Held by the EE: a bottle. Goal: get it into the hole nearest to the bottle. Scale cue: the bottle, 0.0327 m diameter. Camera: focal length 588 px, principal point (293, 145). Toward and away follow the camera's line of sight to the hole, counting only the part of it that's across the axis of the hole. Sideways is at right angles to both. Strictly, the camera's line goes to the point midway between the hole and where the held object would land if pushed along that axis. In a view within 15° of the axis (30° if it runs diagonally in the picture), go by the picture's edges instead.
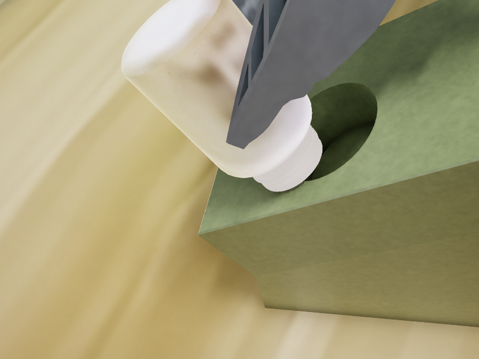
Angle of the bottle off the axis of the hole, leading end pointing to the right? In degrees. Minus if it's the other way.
-3.4
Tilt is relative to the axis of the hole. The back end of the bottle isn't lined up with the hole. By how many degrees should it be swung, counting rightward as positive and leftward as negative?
-3.4°
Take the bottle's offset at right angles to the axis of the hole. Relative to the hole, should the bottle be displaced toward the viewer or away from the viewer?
Away from the viewer
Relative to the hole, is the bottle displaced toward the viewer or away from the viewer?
Toward the viewer
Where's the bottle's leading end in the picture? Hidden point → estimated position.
(291, 161)
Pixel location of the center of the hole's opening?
(324, 130)
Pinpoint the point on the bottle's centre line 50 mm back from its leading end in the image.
(183, 43)
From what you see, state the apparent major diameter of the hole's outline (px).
122 px
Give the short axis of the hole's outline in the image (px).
72 px
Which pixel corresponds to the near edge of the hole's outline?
(353, 156)
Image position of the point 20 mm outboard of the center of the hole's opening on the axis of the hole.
(284, 88)
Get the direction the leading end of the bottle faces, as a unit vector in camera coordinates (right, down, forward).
[0.54, 0.62, 0.57]
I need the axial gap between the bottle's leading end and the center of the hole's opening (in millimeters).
0.8 mm
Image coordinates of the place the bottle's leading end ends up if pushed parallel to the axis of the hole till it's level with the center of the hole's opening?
(292, 163)
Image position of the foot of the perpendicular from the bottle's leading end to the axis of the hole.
(322, 128)
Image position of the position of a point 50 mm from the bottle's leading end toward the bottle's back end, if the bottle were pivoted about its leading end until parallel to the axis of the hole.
(175, 51)
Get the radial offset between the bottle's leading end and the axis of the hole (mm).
13.8 mm
